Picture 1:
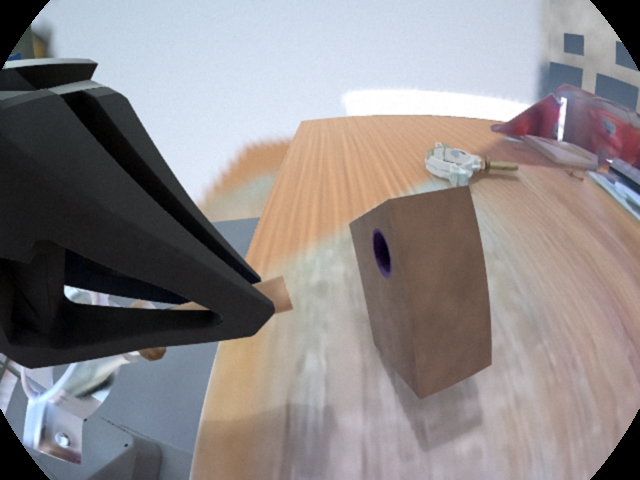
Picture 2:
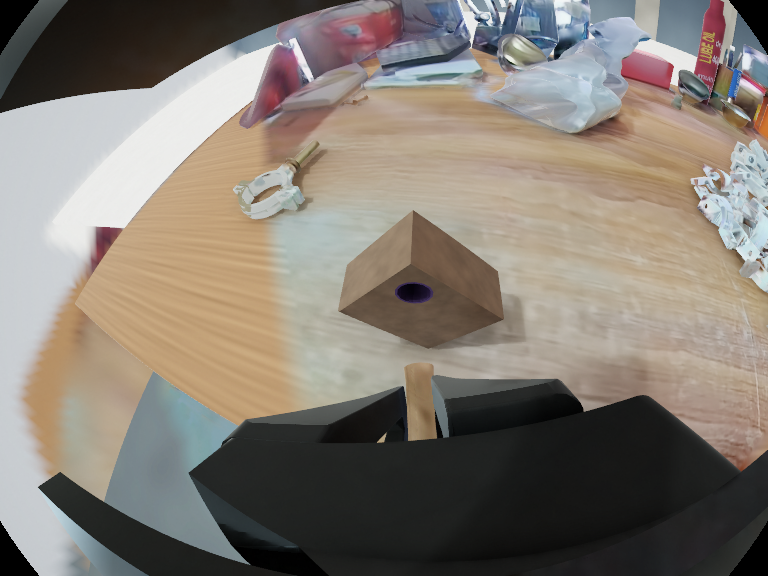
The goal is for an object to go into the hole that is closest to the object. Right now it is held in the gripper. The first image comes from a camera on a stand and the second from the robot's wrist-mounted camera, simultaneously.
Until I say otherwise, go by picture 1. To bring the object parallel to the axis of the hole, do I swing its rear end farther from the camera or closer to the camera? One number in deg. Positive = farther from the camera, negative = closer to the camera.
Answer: 4
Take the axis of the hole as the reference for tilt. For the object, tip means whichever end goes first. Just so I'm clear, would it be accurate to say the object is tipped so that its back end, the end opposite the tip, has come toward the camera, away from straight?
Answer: Yes
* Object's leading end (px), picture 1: (288, 292)
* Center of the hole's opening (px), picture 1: (381, 253)
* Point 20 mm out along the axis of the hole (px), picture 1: (321, 267)
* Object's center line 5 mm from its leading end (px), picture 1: (273, 296)
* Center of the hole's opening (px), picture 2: (414, 293)
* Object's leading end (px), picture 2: (418, 367)
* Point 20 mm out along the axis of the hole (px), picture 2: (411, 335)
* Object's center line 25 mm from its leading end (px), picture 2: (422, 430)
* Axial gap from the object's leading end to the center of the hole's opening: 32 mm
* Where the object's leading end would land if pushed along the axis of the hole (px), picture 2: (421, 298)
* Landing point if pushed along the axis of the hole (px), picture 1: (383, 269)
